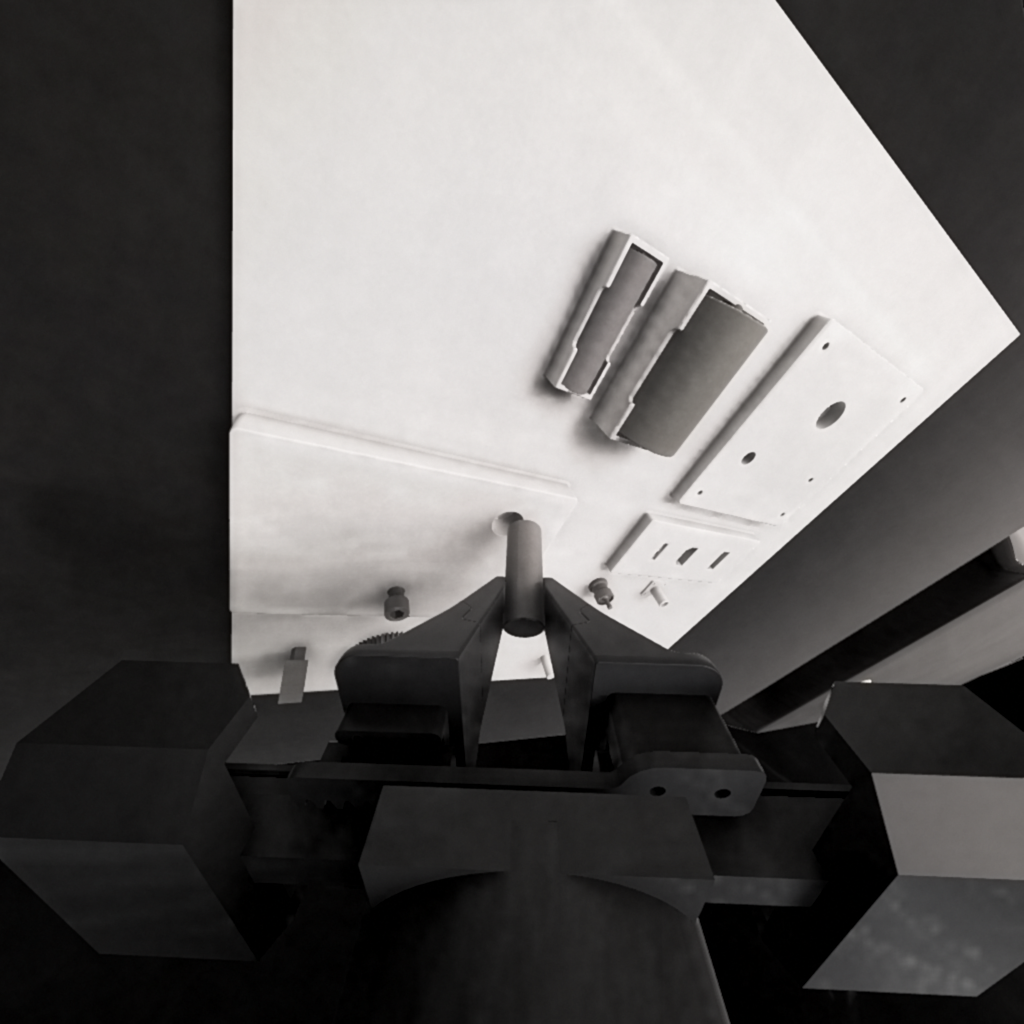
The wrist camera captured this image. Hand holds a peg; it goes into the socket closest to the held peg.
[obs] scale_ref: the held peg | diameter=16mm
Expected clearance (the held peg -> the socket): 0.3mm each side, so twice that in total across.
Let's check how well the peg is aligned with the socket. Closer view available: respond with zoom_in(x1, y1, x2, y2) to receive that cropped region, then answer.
zoom_in(430, 410, 640, 620)
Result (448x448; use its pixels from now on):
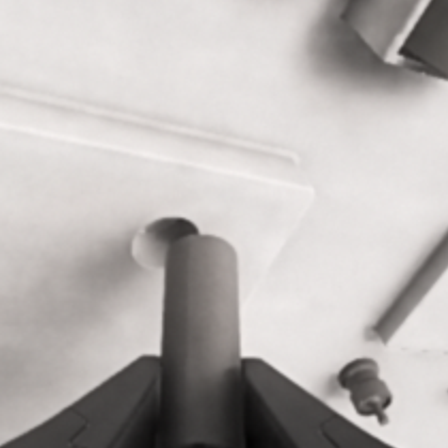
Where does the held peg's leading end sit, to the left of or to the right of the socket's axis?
Right
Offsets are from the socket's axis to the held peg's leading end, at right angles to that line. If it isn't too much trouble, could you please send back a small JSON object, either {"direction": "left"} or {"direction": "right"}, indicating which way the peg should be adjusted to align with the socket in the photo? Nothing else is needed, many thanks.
{"direction": "left"}
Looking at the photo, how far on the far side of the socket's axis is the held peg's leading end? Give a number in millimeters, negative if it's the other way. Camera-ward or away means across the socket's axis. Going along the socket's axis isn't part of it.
-9.7
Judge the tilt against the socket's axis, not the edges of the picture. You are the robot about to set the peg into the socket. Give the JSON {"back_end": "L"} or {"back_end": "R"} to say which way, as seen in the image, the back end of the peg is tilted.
{"back_end": "L"}
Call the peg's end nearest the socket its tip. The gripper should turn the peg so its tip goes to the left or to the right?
So the tip goes to the left.
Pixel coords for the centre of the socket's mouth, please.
(166, 243)
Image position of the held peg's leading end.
(201, 256)
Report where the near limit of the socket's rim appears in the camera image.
(156, 220)
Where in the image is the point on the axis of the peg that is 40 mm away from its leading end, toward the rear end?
(200, 420)
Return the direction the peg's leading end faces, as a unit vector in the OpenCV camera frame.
[0.03, -0.72, 0.69]
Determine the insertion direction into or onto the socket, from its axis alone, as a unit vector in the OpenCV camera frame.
[-0.26, -0.65, 0.72]
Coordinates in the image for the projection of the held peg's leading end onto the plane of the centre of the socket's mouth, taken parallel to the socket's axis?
(180, 206)
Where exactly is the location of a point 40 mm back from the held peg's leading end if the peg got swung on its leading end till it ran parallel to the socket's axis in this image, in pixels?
(263, 405)
